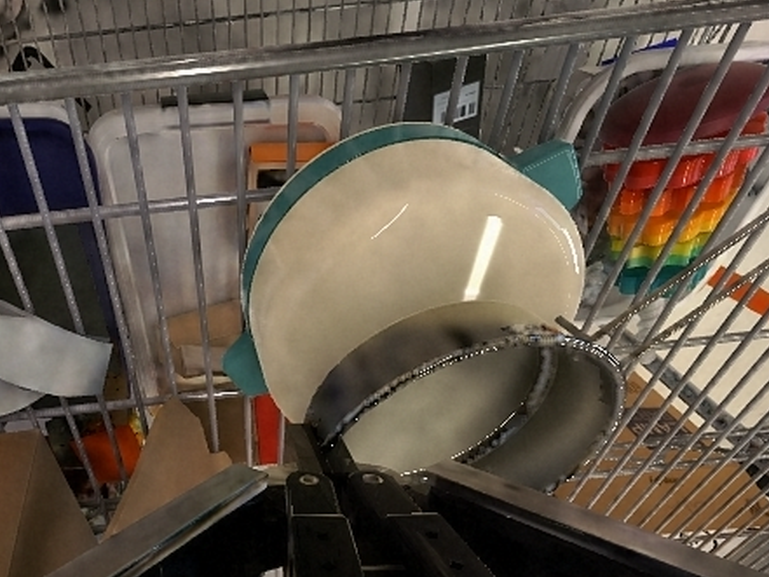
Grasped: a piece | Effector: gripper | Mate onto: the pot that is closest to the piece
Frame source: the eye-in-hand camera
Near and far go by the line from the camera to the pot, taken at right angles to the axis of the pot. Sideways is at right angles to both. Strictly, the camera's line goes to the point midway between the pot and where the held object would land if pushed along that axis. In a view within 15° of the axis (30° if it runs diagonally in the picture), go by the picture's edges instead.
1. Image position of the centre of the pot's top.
(423, 354)

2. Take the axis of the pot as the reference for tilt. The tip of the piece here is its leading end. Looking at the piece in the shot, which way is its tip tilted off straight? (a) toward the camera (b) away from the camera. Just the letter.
a

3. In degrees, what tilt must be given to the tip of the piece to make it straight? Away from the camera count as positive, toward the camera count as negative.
+3°

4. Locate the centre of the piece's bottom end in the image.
(420, 404)

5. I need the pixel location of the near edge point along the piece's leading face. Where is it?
(373, 330)
